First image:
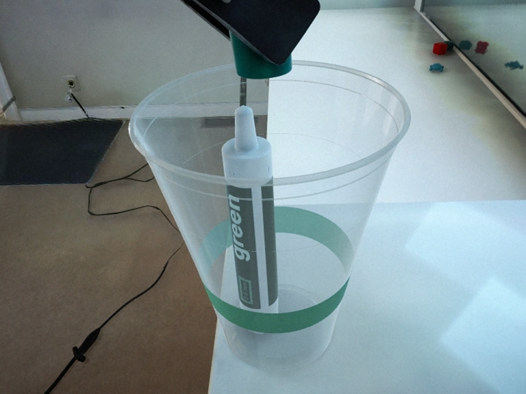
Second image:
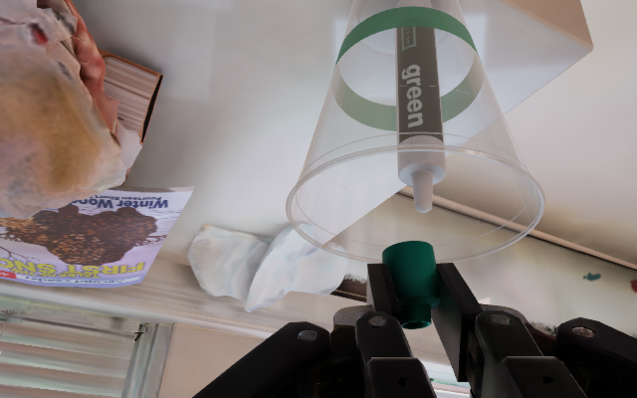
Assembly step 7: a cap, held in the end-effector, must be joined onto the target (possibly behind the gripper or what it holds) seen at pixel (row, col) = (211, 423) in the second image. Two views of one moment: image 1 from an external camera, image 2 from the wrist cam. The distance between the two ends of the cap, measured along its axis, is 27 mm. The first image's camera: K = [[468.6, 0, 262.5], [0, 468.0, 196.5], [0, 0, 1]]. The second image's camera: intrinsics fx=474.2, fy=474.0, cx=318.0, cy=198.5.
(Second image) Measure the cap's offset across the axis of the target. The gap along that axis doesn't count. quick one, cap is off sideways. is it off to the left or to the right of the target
to the left

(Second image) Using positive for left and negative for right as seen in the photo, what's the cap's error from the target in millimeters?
+6 mm

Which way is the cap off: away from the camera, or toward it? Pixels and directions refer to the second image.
away

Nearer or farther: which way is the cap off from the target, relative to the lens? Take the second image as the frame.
Farther

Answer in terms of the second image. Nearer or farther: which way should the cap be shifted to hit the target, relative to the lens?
Nearer

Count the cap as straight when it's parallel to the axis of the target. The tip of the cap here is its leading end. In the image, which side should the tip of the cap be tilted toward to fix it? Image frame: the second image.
Right
